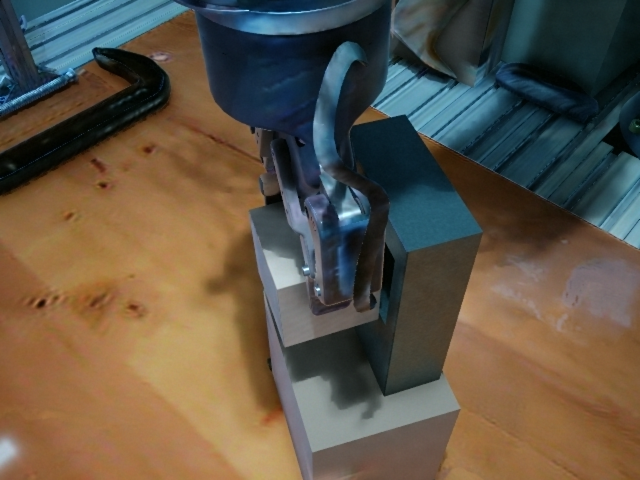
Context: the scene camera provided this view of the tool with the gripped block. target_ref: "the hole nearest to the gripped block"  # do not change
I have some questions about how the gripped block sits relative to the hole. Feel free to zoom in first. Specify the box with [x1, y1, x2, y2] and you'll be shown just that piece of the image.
[210, 120, 450, 360]
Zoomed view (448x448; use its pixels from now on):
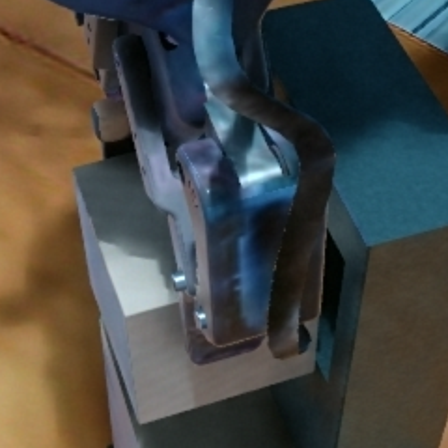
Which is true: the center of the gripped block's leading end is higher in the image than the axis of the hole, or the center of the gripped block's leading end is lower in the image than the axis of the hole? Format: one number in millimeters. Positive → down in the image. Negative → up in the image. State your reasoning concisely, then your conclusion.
Leading end at (284, 247), hole at (297, 250)
Gap along the axis ≈ 1.3 mm
Pushed straight in, it lands at (288, 246)
Its miss has a component of 5.9 px up in the image
Scale that way ≈ 3.2 px/mm
Offset = 5.9 / 3.2 = 1.8 mm
=> -1.8
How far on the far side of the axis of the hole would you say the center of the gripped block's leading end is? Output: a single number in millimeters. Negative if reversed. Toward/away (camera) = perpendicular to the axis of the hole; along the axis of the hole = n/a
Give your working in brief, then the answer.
Leading end at (284, 247), hole at (297, 250)
Gap along the axis ≈ 1.3 mm
Pushed straight in, it lands at (288, 246)
Its miss has a component of 8.4 px away from the camera
Scale that way ≈ 0.87 px/mm
Offset = 8.4 / 0.87 = 9.7 mm
=> 9.7
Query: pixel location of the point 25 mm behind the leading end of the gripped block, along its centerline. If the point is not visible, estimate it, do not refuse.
(209, 268)
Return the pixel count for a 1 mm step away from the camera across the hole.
0.9
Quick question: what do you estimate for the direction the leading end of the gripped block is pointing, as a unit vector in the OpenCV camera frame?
[0.95, -0.26, 0.19]
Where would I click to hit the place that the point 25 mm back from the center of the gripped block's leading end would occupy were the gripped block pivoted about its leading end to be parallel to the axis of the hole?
(209, 267)
